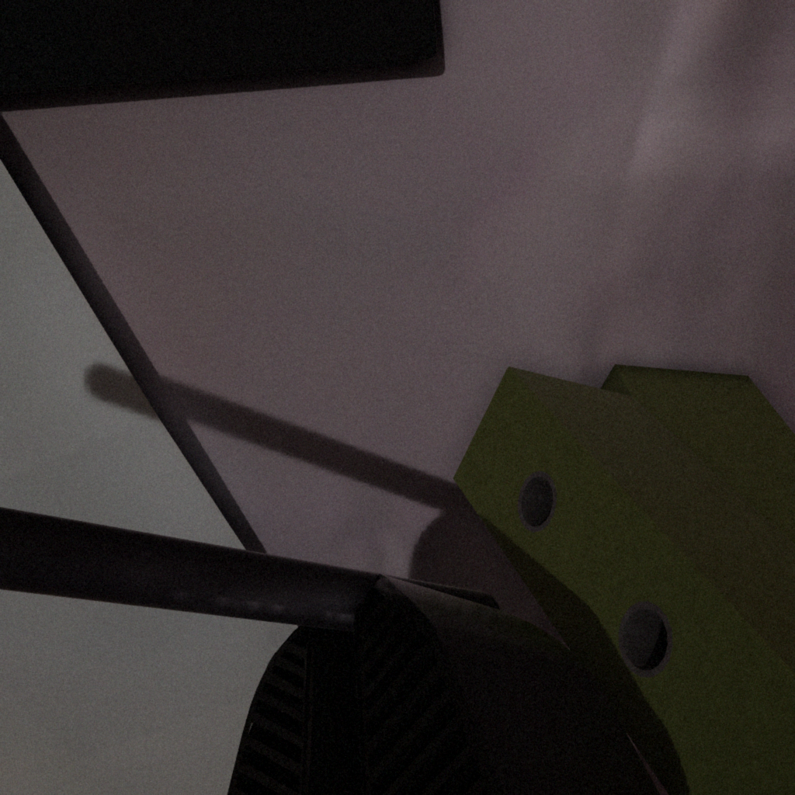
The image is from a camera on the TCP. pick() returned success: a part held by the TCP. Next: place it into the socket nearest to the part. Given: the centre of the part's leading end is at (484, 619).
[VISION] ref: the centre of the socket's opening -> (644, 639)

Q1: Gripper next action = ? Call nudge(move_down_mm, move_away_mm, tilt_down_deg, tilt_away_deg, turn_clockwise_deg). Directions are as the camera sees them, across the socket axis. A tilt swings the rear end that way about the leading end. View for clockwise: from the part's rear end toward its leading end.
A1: nudge(1.0, -8.5, 3, 11, 0)
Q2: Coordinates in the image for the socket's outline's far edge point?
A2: (622, 637)
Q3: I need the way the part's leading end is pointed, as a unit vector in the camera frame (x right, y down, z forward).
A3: [0.74, 0.25, 0.62]
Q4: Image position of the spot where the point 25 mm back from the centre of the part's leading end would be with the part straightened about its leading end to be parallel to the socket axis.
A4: (334, 608)
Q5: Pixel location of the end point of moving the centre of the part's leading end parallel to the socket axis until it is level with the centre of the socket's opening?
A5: (606, 629)
